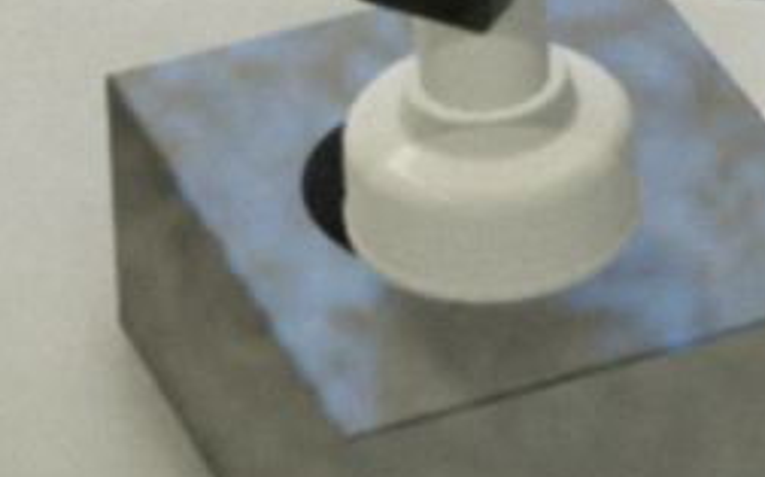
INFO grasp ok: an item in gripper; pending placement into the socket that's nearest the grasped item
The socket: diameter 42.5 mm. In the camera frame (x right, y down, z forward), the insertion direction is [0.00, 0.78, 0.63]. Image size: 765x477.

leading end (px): (494, 211)
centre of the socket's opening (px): (449, 183)
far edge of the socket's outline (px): (450, 94)
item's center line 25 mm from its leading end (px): (483, 65)
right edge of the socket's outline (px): (598, 183)
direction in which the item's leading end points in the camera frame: [0.07, 0.79, 0.61]
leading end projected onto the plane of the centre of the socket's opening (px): (494, 250)
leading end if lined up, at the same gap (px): (449, 144)

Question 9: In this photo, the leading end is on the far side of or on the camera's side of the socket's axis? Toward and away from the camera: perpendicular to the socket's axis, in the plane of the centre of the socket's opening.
camera's side

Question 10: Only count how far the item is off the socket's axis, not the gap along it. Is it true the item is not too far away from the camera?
Yes

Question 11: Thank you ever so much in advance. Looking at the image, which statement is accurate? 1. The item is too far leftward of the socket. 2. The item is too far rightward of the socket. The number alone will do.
2

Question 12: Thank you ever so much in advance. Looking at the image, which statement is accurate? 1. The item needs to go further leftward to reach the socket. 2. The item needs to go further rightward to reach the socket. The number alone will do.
1

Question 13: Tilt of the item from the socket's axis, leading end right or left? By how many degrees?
right, 4.0 degrees

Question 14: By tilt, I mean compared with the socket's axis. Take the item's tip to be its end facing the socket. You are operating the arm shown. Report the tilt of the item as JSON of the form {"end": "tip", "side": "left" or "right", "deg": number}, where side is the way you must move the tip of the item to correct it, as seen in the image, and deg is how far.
{"end": "tip", "side": "left", "deg": 4.0}

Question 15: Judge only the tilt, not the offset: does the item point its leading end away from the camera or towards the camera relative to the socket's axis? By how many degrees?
towards, 1.2 degrees
